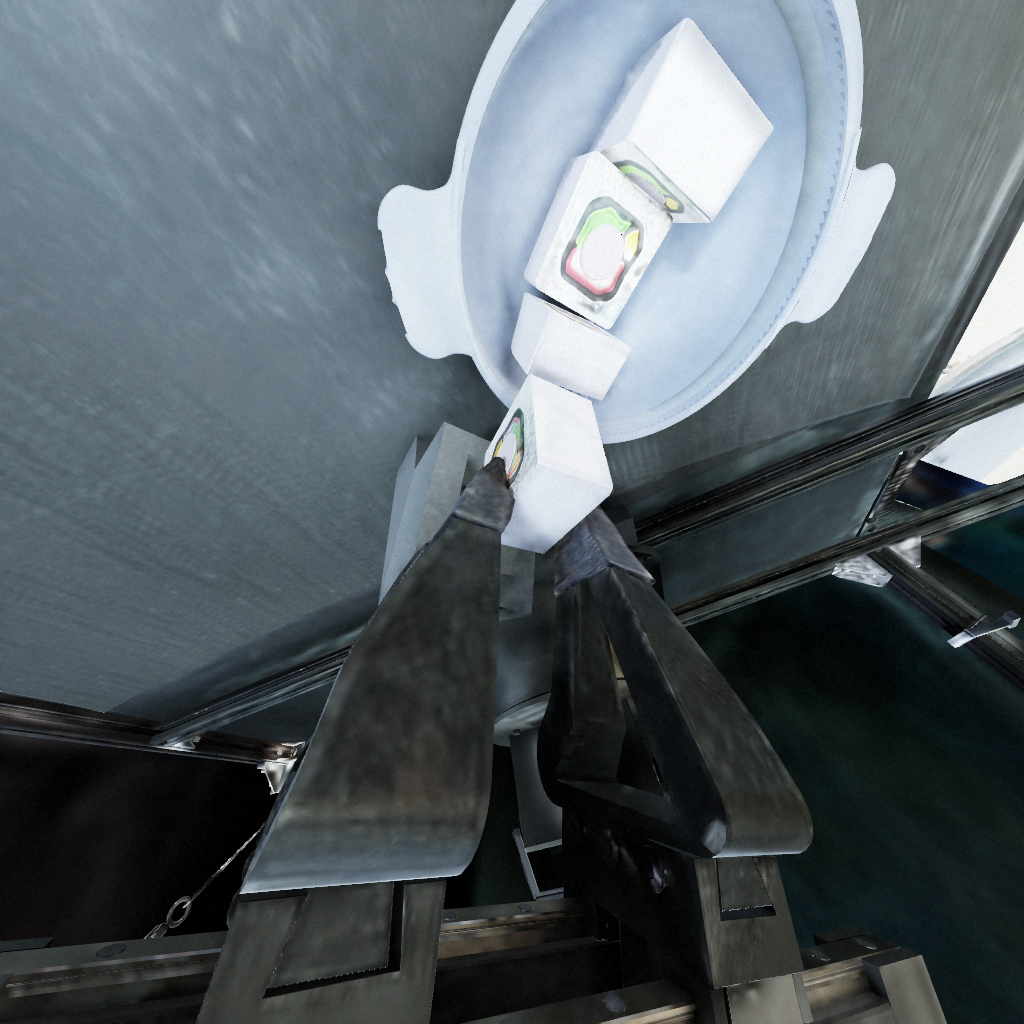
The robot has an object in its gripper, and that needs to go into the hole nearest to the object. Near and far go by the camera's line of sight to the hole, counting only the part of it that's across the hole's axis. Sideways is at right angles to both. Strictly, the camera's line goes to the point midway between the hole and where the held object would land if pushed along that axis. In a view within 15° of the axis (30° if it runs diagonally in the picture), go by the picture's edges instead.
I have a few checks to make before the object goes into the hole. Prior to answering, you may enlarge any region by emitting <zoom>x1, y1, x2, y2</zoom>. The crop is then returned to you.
<zoom>440, 390, 670, 620</zoom>
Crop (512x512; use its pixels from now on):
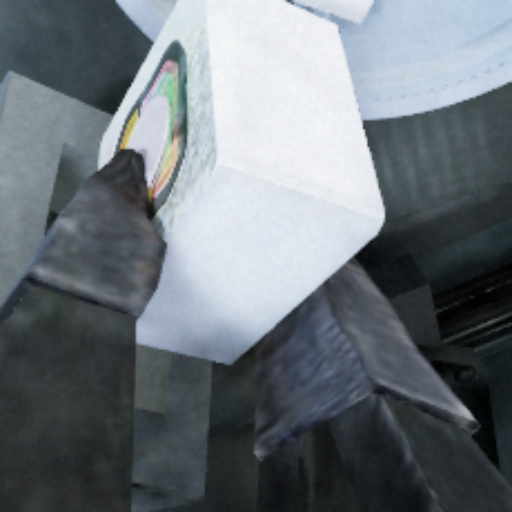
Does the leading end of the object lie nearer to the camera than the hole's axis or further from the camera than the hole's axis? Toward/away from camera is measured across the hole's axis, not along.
Further
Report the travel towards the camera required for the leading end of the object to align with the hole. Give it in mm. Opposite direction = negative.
5.9
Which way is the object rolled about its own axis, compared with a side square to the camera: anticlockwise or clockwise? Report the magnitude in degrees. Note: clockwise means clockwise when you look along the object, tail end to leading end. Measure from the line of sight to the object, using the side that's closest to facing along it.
Anticlockwise, 29°
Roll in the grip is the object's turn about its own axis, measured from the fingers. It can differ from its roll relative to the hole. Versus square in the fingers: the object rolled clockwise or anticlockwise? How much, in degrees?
Anticlockwise, 4°
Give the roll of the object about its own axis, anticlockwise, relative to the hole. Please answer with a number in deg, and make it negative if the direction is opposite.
0
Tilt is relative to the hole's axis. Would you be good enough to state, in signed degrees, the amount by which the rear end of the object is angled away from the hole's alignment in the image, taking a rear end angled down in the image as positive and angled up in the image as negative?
-12°
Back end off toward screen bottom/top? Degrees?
Toward screen top, 12°
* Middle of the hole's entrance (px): (112, 273)
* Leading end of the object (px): (158, 248)
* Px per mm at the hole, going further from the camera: 5.1
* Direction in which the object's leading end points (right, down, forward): [-0.43, 0.54, 0.73]
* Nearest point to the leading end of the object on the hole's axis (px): (130, 260)
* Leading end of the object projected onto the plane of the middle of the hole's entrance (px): (140, 262)
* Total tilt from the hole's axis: 13°
